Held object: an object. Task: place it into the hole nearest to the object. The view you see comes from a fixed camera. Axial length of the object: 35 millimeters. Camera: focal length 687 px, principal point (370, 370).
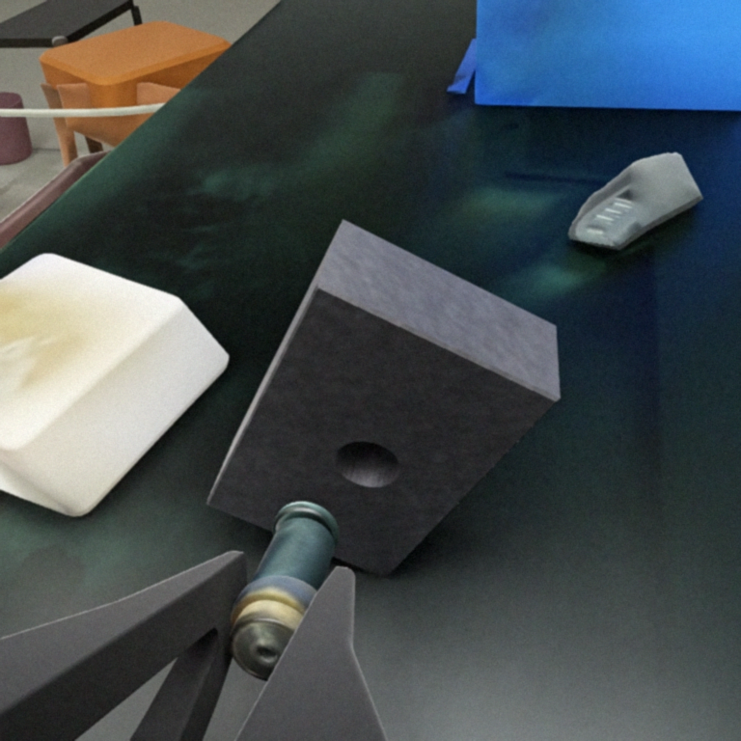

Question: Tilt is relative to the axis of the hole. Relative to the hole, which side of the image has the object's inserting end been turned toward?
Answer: Right
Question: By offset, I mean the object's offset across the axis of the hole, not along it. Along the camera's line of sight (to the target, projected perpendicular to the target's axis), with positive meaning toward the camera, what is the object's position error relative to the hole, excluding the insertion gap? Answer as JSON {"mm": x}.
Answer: {"mm": 1}
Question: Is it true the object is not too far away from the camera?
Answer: Yes
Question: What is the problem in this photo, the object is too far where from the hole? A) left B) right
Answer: A
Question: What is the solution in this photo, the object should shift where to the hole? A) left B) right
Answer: B
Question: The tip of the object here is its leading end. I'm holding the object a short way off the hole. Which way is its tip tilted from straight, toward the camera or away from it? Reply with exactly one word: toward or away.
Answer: away
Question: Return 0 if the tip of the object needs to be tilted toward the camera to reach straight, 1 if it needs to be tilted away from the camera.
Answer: 0
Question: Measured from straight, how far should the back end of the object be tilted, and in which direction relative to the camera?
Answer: 16°, away from the camera
